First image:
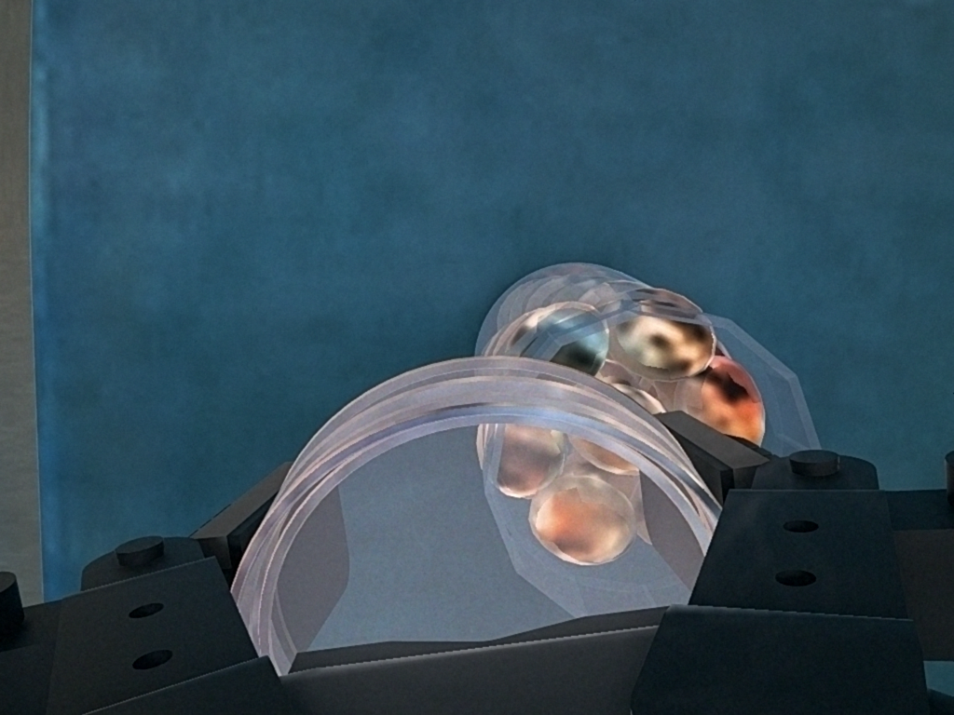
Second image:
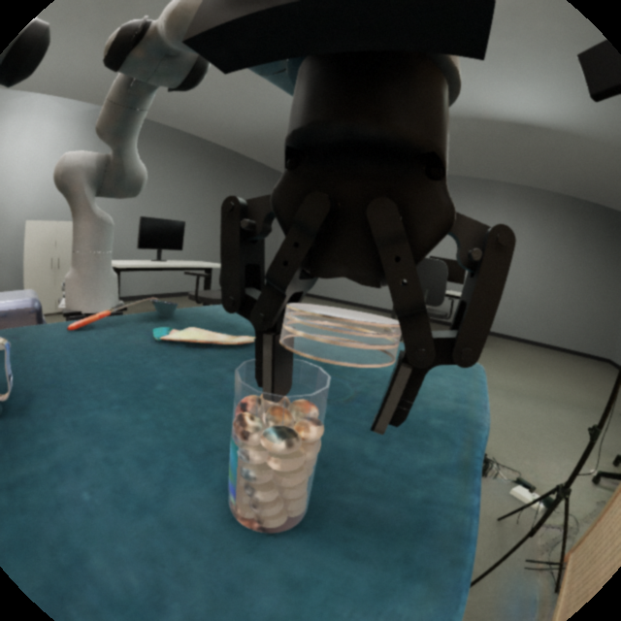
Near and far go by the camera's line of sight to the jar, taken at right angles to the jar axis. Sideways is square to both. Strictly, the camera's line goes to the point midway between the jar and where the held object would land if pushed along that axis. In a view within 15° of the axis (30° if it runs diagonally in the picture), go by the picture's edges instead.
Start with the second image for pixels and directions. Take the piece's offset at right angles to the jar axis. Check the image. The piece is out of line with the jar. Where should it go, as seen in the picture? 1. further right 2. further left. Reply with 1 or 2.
2

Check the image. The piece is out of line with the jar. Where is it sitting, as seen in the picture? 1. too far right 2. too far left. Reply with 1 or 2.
1

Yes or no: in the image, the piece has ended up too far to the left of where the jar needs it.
No

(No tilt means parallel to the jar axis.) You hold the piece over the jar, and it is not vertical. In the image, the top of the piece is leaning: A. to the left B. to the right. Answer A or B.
B

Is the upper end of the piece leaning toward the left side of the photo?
No

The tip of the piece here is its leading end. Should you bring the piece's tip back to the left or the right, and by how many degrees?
The right, 2°

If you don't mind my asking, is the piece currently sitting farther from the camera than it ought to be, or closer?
closer

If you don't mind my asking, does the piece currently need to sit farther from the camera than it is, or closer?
farther

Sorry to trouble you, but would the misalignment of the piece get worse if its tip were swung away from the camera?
No

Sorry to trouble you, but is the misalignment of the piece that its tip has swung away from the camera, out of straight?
No

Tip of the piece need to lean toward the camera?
No
